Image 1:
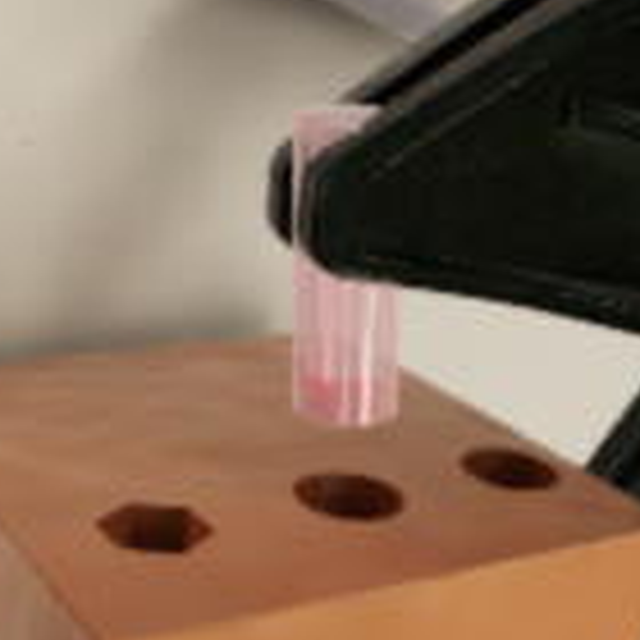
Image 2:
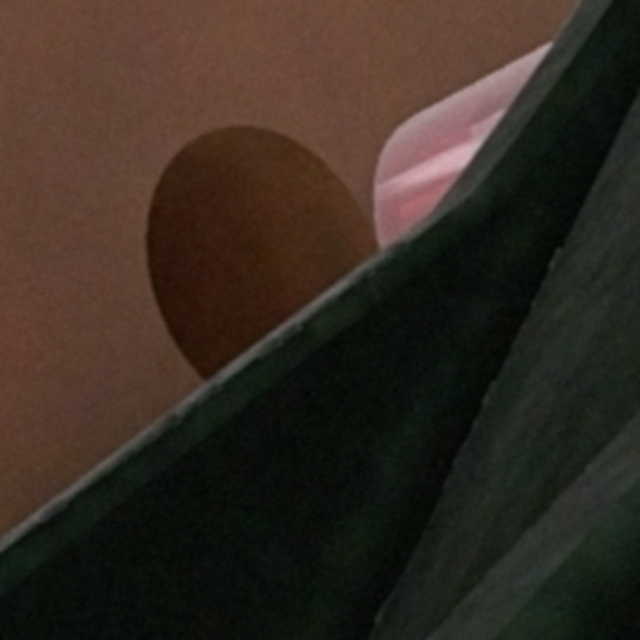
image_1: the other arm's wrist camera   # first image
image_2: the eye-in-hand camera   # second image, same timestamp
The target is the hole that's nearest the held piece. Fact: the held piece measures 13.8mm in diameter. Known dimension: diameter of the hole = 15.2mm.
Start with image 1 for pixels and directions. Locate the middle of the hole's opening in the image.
x=349, y=495
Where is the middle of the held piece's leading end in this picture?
x=344, y=406
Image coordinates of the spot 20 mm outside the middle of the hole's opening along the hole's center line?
x=365, y=351
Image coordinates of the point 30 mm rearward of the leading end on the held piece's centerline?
x=345, y=181
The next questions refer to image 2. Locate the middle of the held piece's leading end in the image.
x=479, y=248
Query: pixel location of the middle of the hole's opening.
x=271, y=270
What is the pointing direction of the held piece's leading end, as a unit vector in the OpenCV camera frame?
[-0.69, 0.38, 0.62]
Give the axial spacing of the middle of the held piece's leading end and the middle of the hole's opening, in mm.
11.1 mm
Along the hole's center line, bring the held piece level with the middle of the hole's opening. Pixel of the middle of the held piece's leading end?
x=327, y=308
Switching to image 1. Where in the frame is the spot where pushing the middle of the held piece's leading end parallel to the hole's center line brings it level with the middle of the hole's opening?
x=336, y=484
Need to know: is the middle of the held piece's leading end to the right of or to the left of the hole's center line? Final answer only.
left
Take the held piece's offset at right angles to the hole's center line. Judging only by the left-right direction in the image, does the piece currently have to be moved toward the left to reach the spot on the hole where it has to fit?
No
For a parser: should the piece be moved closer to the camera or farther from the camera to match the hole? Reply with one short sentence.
It should be moved closer to the camera.
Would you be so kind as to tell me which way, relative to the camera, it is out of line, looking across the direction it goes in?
Away from the camera
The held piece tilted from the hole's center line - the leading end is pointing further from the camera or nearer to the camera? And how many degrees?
further, 2°
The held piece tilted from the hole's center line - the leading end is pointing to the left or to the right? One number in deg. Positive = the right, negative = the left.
5
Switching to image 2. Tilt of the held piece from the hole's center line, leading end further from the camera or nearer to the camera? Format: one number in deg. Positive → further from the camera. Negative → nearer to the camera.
-4
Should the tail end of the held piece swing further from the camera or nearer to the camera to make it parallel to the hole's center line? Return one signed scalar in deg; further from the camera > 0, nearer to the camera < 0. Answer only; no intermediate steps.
-4
